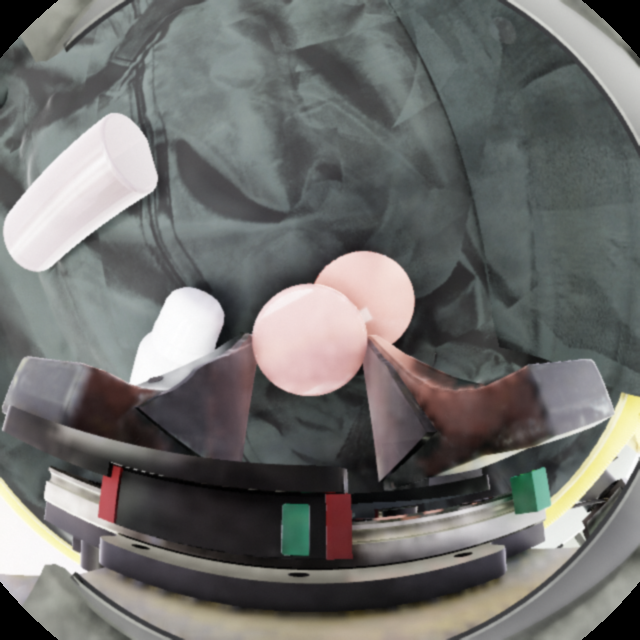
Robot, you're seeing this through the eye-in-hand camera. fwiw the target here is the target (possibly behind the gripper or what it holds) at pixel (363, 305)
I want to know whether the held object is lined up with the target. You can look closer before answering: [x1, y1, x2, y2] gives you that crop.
[150, 180, 480, 510]
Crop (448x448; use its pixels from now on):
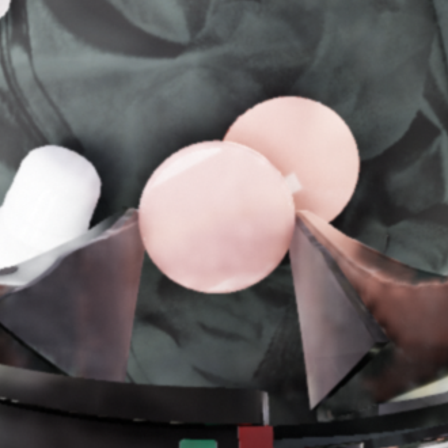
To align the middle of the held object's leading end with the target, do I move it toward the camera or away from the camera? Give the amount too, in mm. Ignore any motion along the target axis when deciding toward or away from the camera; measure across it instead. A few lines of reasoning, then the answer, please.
Leading end at (216, 216), target at (290, 170)
Gap along the axis ≈ 7.9 mm
Pushed straight on, it lands at (216, 209)
Its miss has a component of 17.7 px away from the camera
Scale that way ≈ 2.44 px/mm
Offset = 17.7 / 2.44 = 7.3 mm
Answer: Toward, 7.3 mm
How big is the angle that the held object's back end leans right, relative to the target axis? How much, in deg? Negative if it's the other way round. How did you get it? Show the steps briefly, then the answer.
Leading end at (216, 216)
10 mm back along its center line: (216, 224)
If it were straight, that would be at (216, 227)
The difference has a component of 1.1 px right
At about 2.84 px/mm, that's 1.1 / 2.84 = 0.4 mm
Its back end leans asin(0.4 / 10) = 2° that way, so its leading end points left
Answer: 2
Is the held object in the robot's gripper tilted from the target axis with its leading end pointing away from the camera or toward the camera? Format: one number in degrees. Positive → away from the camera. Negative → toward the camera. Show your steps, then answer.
Leading end at (216, 216)
10 mm back along its center line: (216, 224)
If it were straight, that would be at (216, 227)
The difference has a component of 2.8 px toward the camera
At about 2.64 px/mm, that's 2.8 / 2.64 = 1.1 mm
Its back end leans asin(1.1 / 10) = 6° that way, so its leading end points away from the camera
Answer: 6
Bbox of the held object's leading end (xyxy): [142, 141, 291, 284]
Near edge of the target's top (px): (271, 98)
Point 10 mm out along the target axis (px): (295, 177)
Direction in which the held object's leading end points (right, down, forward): [-0.04, -0.20, 0.98]
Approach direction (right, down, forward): [-0.03, -0.31, 0.95]
